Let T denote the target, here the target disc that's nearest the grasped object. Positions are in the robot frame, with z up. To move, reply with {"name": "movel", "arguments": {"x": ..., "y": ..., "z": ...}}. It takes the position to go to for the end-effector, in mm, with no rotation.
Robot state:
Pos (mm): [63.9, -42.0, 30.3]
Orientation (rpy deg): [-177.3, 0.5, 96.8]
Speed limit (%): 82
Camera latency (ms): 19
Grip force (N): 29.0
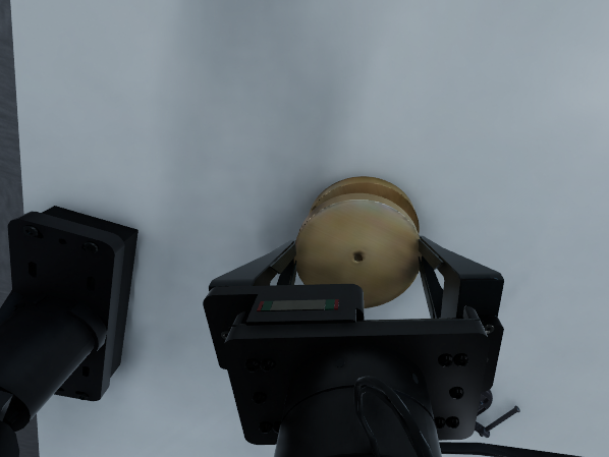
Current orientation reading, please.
[-177.3, 0.5, 96.8]

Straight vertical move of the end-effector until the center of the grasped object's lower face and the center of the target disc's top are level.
{"name": "movel", "arguments": {"x": 63.9, "y": -42.0, "z": 12.1}}
